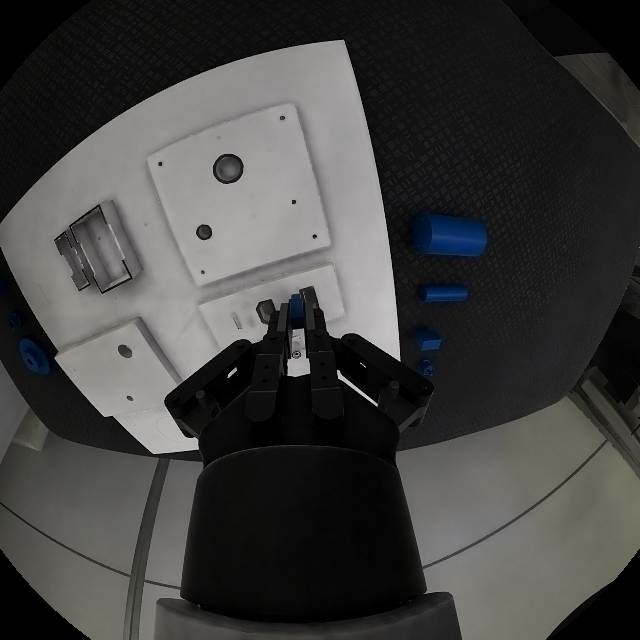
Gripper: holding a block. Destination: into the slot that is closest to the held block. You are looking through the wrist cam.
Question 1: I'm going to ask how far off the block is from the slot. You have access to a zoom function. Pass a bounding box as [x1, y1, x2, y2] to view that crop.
[240, 270, 340, 370]
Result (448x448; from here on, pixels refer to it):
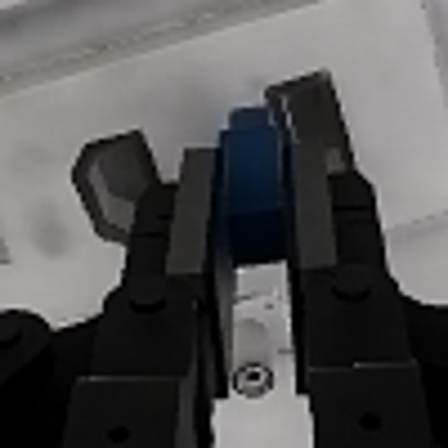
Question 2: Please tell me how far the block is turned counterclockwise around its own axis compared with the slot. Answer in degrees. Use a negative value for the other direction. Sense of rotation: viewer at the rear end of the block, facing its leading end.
-6
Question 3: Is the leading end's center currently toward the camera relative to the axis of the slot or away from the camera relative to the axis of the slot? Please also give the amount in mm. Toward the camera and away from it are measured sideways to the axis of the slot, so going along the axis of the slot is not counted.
toward, 6.3 mm
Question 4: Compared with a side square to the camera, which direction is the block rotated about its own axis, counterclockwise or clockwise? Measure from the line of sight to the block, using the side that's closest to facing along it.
counterclockwise
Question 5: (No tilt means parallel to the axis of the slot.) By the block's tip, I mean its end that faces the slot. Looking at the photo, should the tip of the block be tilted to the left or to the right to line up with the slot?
To the left.
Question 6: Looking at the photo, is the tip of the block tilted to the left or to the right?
To the right.
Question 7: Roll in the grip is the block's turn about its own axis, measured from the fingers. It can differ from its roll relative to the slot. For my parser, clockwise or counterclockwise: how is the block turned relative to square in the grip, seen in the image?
counterclockwise
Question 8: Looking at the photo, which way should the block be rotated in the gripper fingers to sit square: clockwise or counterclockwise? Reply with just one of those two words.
clockwise
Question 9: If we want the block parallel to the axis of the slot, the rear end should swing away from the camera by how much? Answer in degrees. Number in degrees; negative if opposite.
0
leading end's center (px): (259, 153)
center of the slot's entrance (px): (313, 135)
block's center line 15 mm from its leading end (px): (258, 201)
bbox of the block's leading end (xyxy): [230, 104, 286, 201]
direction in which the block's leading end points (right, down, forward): [-0.06, -0.55, 0.83]
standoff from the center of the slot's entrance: 14.2 mm
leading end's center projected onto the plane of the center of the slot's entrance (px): (253, 115)
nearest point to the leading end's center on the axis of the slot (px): (322, 174)
